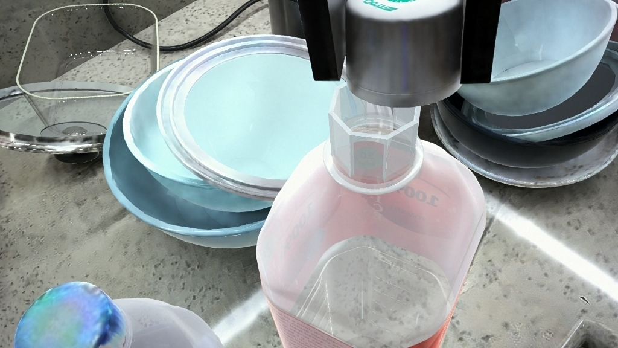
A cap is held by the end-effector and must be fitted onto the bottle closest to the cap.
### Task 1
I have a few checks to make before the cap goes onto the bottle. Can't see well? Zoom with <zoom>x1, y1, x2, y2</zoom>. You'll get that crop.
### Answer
<zoom>290, 0, 530, 240</zoom>
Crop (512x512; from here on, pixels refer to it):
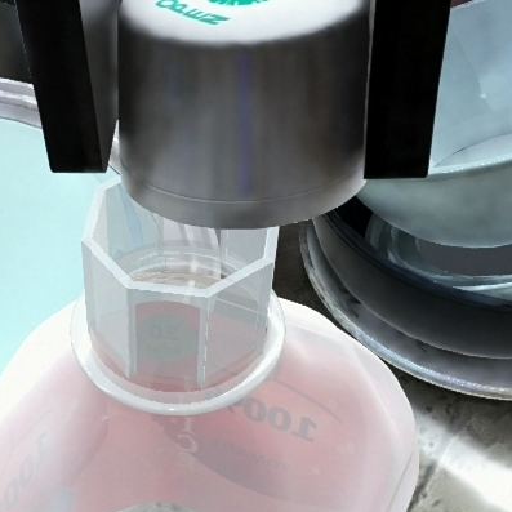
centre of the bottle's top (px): x=181, y=222
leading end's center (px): x=242, y=168
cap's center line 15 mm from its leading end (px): x=243, y=60
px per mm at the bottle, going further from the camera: 5.2
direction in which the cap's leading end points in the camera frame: [0.10, 0.79, 0.61]
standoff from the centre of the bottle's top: 6.6 mm
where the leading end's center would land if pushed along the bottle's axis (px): x=239, y=204

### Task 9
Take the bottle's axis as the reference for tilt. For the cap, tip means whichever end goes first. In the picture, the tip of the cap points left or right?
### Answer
right

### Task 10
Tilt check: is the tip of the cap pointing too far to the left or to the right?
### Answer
right

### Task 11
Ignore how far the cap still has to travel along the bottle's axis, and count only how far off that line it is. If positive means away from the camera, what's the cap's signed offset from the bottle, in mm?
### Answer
+3.9 mm

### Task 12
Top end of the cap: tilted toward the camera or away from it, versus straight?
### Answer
Away

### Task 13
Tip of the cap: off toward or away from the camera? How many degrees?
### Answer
Toward, 14°
